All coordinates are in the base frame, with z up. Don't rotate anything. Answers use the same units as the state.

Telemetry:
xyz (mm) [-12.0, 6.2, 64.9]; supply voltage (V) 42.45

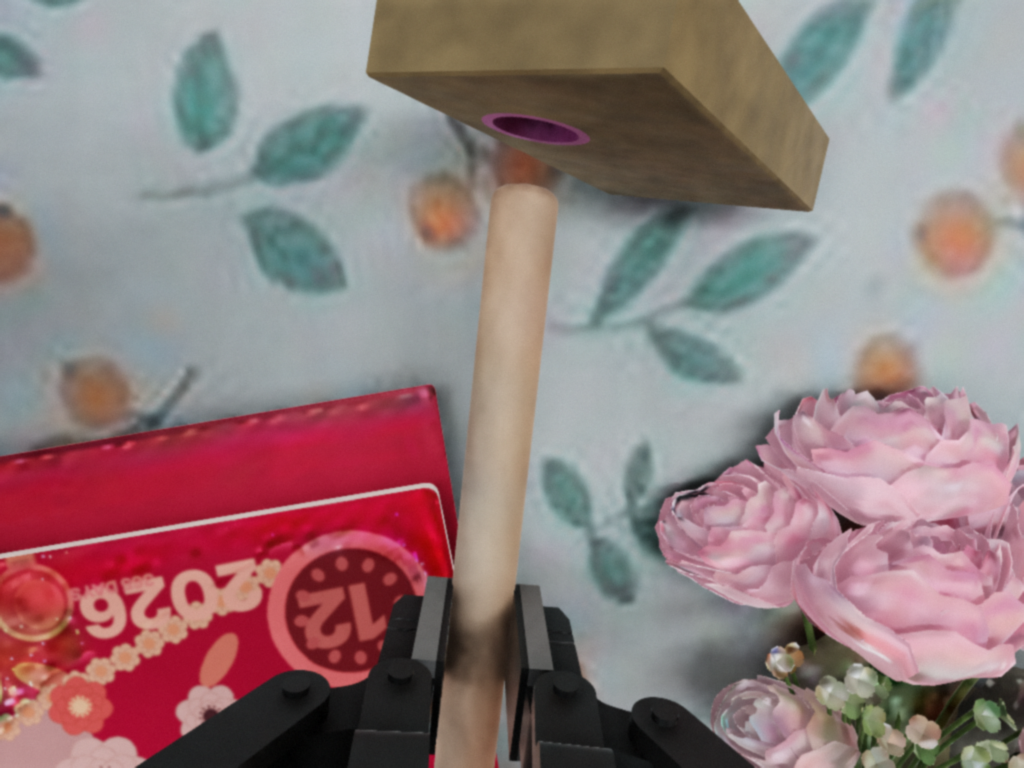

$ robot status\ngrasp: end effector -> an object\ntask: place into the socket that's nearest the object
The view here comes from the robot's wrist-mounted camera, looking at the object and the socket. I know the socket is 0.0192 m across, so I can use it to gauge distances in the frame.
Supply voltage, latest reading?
42.45 V
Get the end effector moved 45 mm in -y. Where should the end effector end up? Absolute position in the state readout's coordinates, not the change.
[-12.0, -38.8, 64.9]
